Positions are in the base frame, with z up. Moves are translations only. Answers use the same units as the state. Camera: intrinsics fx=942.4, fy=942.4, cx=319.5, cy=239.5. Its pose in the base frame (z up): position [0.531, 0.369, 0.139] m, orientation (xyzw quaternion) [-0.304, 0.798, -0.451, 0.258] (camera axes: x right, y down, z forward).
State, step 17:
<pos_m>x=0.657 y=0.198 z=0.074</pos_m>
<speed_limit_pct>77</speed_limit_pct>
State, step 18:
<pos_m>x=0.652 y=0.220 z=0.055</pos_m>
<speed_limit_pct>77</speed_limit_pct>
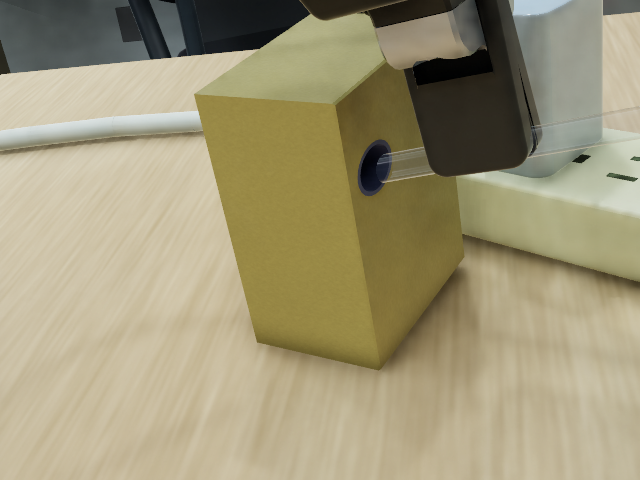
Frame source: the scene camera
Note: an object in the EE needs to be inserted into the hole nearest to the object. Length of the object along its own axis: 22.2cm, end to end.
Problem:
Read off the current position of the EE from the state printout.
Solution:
x=0.652 y=0.220 z=0.055
